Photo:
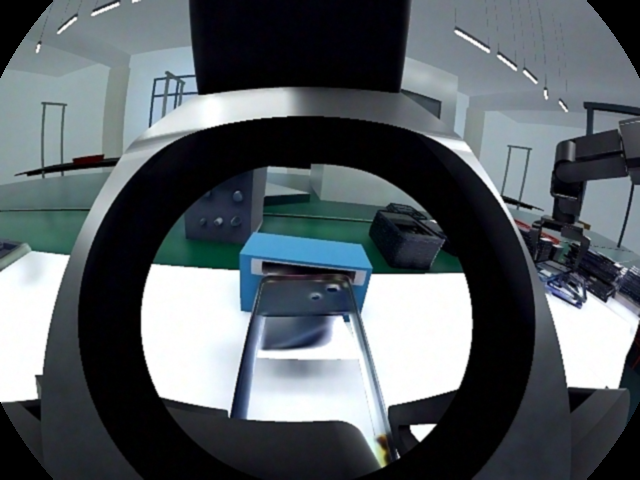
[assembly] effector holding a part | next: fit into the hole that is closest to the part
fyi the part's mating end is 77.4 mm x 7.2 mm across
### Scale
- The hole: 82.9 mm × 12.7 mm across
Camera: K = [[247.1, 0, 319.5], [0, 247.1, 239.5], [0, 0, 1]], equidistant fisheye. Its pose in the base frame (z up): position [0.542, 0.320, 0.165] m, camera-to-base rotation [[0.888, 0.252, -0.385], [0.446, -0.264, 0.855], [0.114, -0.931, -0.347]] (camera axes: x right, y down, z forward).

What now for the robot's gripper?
Swing the part's back end 4 degrees nearer to the camera, pivoting on its leading end. Roll it 7 degrees clockwise, as seen from its back end. Move the part 3.1 mm to the right and 3.9 mm nearer to the camera. Then push it straight in.
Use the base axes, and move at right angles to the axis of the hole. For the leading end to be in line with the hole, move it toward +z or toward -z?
+z
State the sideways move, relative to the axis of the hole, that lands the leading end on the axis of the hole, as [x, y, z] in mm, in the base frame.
[2.5, 1.4, 4.1]
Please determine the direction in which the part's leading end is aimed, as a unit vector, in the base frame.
[-0.51, 0.86, 0.07]
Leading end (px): [304, 277]
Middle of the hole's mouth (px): [308, 272]
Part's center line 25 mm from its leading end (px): [305, 295]
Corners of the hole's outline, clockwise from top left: [262, 260], [356, 271], [353, 283], [261, 273]
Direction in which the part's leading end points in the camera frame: [-0.06, -0.42, 0.90]
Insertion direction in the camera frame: [-0.03, -0.35, 0.94]
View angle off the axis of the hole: 28 degrees
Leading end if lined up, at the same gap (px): [308, 274]
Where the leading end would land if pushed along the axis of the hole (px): [305, 276]
